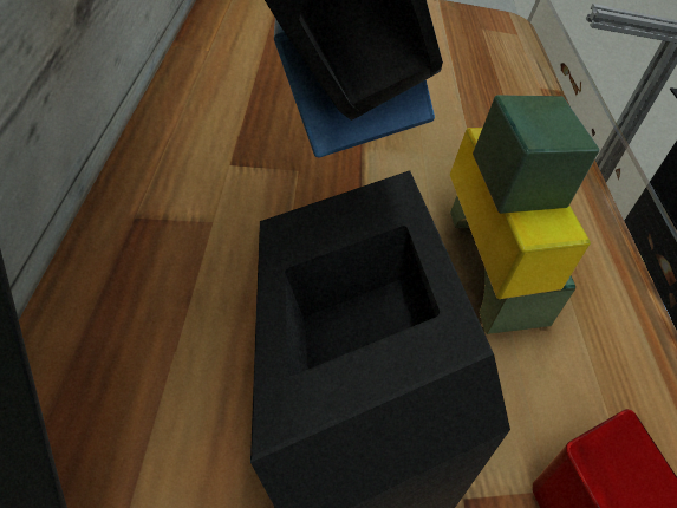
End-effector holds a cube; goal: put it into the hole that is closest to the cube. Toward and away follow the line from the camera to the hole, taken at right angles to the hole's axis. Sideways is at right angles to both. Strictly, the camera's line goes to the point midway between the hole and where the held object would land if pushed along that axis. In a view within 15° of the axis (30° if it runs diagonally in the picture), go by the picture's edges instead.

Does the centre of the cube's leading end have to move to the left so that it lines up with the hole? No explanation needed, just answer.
yes

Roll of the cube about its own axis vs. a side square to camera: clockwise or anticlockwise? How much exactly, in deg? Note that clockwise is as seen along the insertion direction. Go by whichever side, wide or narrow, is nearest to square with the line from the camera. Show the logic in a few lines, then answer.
Across its leading end, its midline runs from [312, 133] to [422, 99]
Square to the camera, that would run from [312, 133] to [422, 100]
So it's rolled about 2° anticlockwise
Final answer: 2° anticlockwise

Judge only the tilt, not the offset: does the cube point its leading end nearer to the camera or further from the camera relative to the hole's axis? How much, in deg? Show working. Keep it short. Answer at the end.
Leading end at [368, 116]
10 mm back along its center line: [358, 81]
If it were straight, that would be at [358, 81]
The difference has a component of 0.3 px further from the camera
At about 1.54 px/mm, that's 0.3 / 1.54 = 0.2 mm
Its tail end leans asin(0.2 / 10) = 1° that way, so its leading end points nearer to the camera
Final answer: 1° nearer

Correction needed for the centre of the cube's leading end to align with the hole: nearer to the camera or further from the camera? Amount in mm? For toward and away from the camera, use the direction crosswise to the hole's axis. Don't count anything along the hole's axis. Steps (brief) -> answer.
Leading end at [368, 116], hole at [356, 289]
Gap along the axis ≈ 36.7 mm
Pushed straight in, it lands at [400, 229]
Its miss has a component of 40.6 px further from the camera
Scale that way ≈ 2.52 px/mm
Offset = 40.6 / 2.52 = 16.1 mm
Final answer: 16.1 mm nearer
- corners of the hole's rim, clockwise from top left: [284, 268], [406, 224], [441, 314], [287, 378]
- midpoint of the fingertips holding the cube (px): [377, 63]
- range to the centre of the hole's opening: 14.5 cm
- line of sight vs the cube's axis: 65°
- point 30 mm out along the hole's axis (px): [322, 191]
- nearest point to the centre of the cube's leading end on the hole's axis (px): [314, 167]
